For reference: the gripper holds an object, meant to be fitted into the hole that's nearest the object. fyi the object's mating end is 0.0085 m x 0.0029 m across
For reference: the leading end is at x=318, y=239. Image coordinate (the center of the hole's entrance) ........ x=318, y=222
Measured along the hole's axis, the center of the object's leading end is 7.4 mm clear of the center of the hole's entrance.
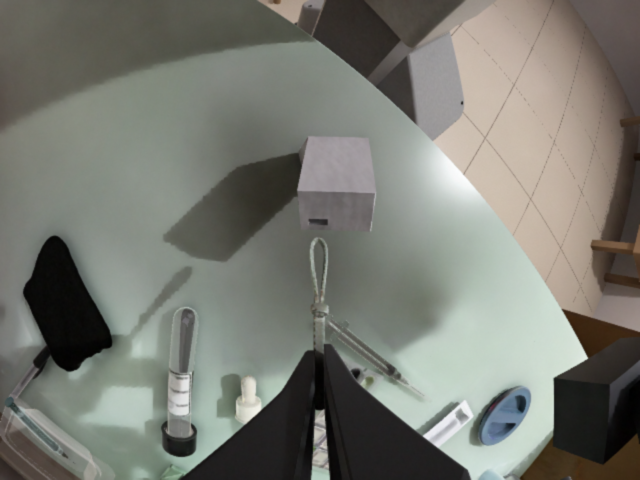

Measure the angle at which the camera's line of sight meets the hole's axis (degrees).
43
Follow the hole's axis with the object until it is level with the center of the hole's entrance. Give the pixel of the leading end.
x=319, y=229
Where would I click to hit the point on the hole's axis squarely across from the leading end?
x=317, y=232
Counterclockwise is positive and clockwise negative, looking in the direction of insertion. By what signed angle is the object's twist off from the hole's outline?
-12°
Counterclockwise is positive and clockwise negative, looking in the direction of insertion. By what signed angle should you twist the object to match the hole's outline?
+12°
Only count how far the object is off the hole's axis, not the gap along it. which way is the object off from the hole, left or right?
right
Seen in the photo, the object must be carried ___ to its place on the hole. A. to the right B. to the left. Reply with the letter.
B
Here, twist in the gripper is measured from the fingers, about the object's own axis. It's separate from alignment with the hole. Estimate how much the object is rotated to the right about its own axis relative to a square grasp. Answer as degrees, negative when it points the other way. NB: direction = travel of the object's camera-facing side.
+11
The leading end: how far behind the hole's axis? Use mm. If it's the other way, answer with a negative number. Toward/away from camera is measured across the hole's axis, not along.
+5
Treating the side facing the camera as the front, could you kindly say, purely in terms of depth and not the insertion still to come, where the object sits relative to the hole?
Behind it
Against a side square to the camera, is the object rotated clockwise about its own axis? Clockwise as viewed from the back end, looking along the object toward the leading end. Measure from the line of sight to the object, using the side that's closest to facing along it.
yes
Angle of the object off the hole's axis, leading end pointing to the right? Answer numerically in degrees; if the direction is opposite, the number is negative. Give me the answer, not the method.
-4
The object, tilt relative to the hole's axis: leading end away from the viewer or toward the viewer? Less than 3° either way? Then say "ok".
ok
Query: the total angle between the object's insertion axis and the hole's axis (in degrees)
4
